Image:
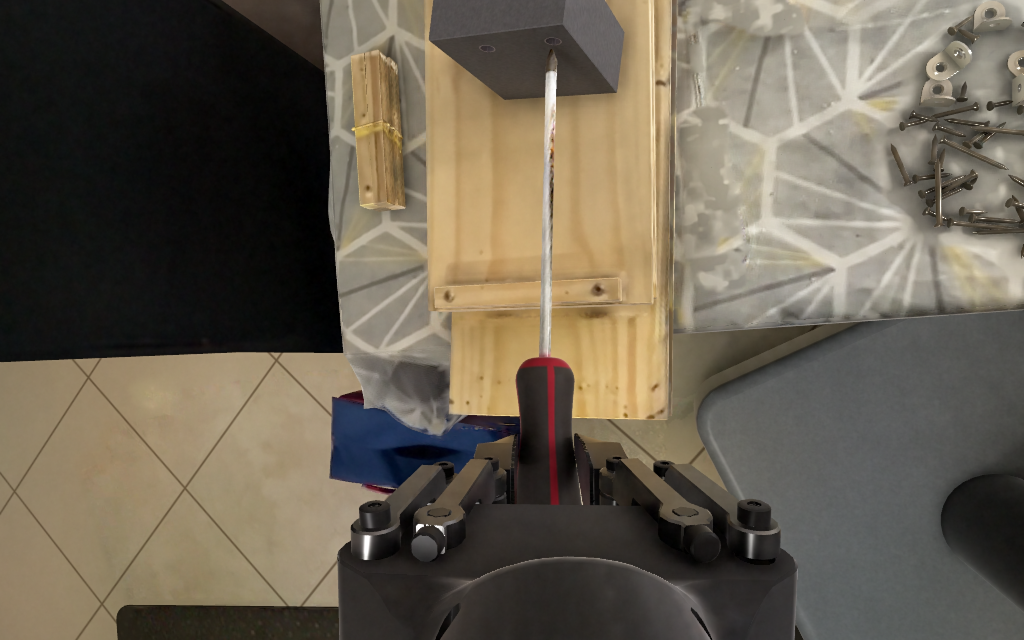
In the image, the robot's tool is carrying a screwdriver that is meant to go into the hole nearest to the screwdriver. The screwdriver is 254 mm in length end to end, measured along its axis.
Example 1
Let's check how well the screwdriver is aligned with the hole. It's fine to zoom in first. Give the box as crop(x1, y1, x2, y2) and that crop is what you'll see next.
crop(490, 10, 590, 110)
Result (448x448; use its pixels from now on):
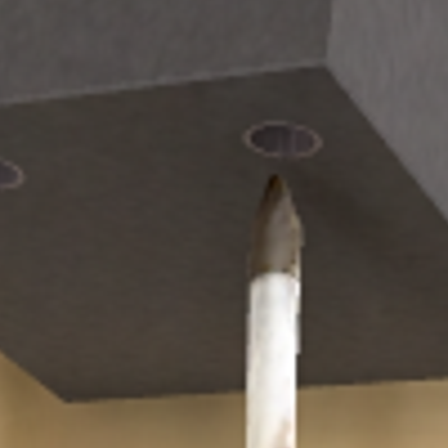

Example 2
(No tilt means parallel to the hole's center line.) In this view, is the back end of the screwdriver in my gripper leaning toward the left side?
No

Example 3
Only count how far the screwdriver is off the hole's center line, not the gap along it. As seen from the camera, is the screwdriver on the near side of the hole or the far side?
far

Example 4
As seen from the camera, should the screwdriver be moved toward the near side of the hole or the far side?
near

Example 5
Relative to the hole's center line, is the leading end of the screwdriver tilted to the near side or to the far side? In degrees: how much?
Far side, 15°

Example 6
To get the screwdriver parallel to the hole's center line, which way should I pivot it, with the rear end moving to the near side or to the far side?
Far side

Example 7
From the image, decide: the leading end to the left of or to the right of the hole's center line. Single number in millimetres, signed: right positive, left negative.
-0.2
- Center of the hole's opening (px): (282, 139)
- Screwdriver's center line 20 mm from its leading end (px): (276, 349)
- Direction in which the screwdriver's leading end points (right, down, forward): [0.01, -0.97, 0.23]
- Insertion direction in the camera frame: [0.12, -0.99, -0.02]
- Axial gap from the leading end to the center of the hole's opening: 2.4 mm
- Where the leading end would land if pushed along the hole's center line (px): (278, 155)
